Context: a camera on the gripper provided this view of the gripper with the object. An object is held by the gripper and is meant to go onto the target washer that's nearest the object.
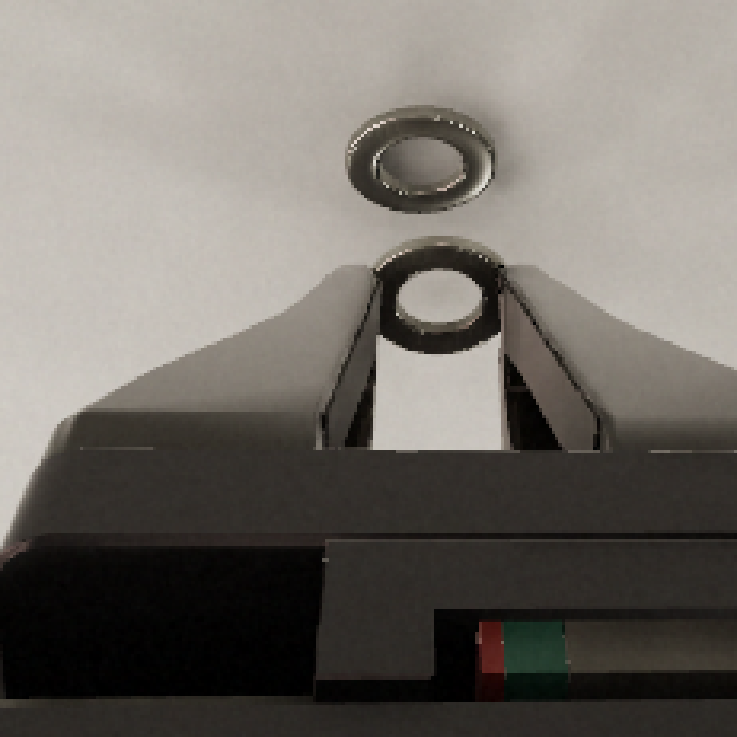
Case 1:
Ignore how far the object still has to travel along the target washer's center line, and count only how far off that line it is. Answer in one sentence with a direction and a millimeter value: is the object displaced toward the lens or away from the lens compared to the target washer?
It is displaced 11 mm away from the lens.
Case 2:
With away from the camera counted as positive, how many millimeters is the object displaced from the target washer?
11 mm
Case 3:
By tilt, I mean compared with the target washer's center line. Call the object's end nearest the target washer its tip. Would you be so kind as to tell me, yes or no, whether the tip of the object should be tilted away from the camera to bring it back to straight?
No
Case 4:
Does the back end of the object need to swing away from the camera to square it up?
Yes
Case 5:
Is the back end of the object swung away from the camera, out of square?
No
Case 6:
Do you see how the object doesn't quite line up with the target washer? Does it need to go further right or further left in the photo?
It needs to go further left.
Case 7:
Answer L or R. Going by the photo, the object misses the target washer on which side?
R
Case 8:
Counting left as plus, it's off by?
-2 mm
